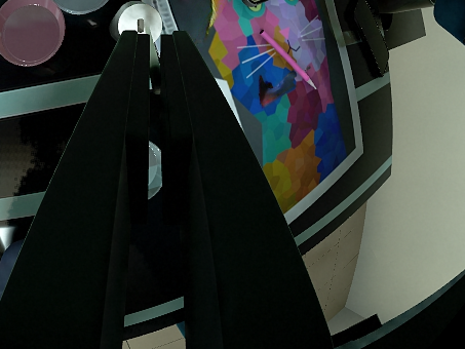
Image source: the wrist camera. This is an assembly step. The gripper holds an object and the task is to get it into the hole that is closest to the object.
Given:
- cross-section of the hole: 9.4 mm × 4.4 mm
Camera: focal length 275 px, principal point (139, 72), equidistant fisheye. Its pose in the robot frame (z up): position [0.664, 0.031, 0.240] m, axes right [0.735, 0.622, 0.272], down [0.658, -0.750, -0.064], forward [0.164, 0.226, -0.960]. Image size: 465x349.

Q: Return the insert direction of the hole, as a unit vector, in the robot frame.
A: [-0.13, 0.37, -0.92]
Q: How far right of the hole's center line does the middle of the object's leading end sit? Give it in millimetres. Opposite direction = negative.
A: 3.9
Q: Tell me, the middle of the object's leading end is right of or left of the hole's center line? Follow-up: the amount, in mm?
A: Right, 3.9 mm
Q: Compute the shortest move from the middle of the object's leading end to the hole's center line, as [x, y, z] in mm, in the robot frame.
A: [-5.1, -0.5, 0.5]
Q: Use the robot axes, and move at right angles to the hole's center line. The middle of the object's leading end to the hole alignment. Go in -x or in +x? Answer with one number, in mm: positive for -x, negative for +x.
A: 5.1
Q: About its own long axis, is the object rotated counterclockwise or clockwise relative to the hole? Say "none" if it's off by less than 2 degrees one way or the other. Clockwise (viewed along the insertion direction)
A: Counterclockwise
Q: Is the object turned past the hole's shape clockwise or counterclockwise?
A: counterclockwise
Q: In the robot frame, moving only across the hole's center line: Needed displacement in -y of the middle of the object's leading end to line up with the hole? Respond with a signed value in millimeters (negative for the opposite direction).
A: 0.5
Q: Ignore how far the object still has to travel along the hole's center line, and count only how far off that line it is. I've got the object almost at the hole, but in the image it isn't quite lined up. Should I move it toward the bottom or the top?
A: top
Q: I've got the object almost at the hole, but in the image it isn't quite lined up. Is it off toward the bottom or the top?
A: bottom
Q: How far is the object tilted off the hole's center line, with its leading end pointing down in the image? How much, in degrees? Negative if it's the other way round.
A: 3
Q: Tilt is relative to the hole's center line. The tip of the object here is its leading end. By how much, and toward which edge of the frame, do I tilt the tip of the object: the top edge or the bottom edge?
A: 3° toward the top edge
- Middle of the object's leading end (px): (147, 32)
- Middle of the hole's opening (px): (140, 25)
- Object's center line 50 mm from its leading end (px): (150, 44)
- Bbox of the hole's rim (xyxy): [137, 18, 143, 32]
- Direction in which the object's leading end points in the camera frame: [0.01, -0.25, 0.97]
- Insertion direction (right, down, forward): [-0.11, -0.30, 0.95]
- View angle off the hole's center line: 10 degrees
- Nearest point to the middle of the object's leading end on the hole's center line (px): (141, 27)
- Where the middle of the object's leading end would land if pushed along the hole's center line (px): (146, 30)
